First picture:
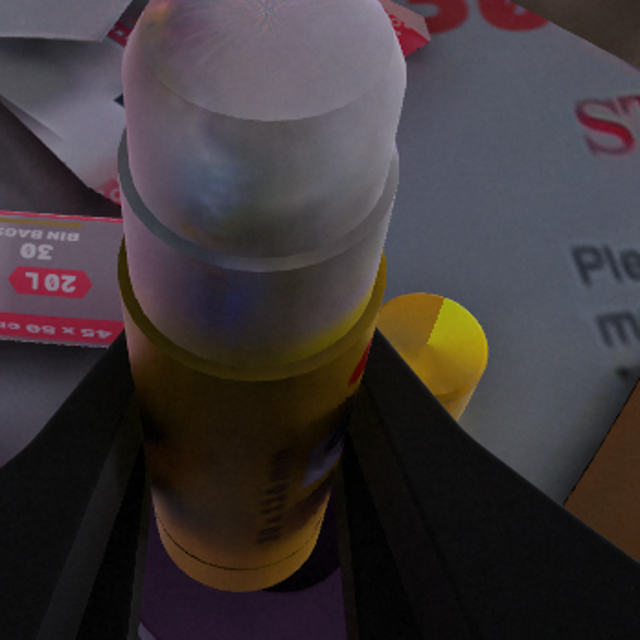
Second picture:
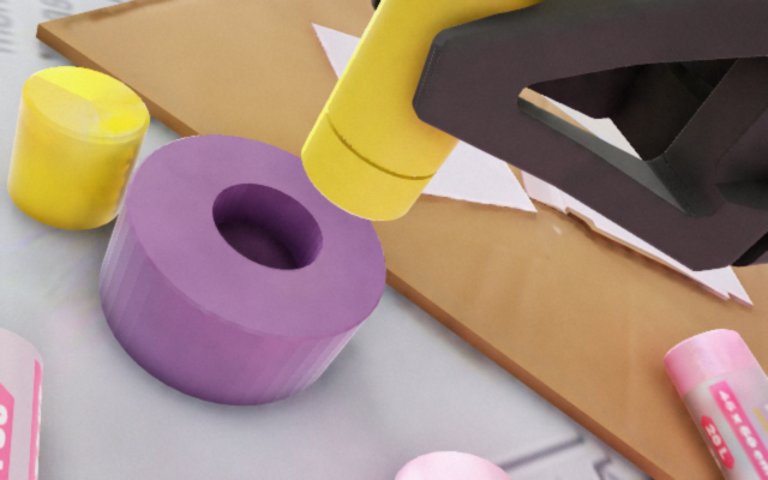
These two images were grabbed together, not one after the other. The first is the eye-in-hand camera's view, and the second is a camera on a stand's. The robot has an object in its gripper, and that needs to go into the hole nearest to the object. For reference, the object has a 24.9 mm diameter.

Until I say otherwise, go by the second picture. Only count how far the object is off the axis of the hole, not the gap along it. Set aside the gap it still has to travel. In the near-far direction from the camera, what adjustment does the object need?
Move it farther from the camera.

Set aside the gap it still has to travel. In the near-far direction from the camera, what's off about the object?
It's too near the camera.

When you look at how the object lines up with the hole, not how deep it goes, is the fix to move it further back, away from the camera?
Yes

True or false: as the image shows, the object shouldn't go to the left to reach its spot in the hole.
False

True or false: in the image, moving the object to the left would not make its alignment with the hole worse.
True
